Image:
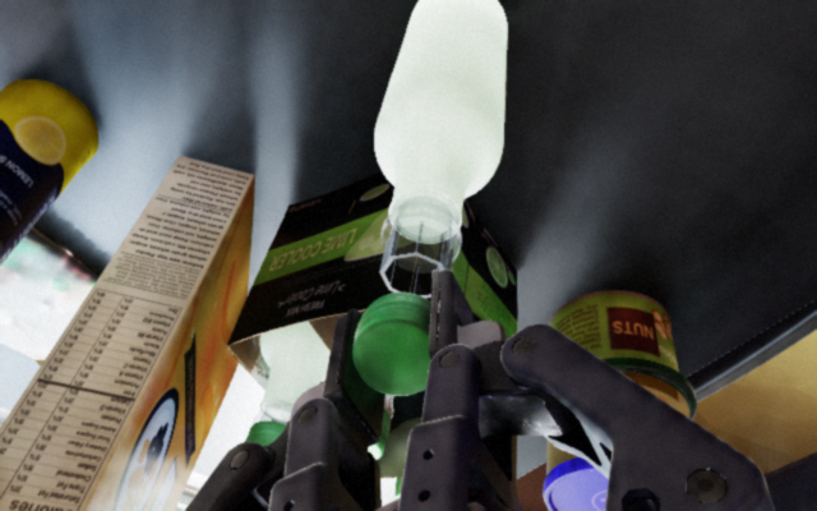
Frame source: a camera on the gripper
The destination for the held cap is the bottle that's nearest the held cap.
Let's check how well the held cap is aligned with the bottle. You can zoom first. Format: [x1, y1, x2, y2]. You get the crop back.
[320, 230, 520, 430]
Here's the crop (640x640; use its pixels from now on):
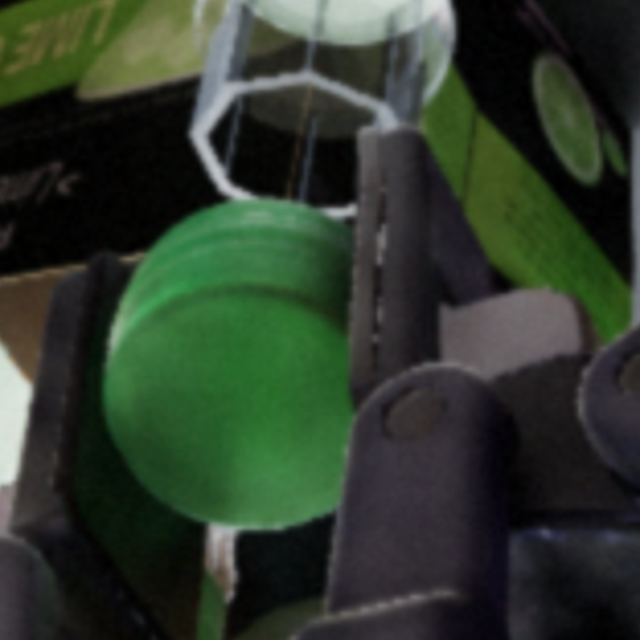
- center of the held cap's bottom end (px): (266, 319)
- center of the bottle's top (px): (301, 150)
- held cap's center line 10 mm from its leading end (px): (256, 368)
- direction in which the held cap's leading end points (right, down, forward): [0.08, -0.32, 0.94]
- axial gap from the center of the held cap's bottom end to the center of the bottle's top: 1.4 cm
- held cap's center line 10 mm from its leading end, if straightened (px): (250, 407)
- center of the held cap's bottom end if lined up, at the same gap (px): (281, 260)
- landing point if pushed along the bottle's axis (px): (286, 209)
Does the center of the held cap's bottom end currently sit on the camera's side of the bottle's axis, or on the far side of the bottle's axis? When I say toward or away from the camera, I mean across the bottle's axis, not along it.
far side
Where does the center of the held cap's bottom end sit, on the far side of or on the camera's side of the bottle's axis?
far side
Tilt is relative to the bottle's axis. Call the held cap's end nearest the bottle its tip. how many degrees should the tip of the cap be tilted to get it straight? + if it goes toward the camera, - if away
+27°
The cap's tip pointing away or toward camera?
away
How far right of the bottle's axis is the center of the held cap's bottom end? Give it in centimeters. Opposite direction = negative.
0.0
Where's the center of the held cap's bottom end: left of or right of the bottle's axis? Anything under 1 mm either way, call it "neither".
neither
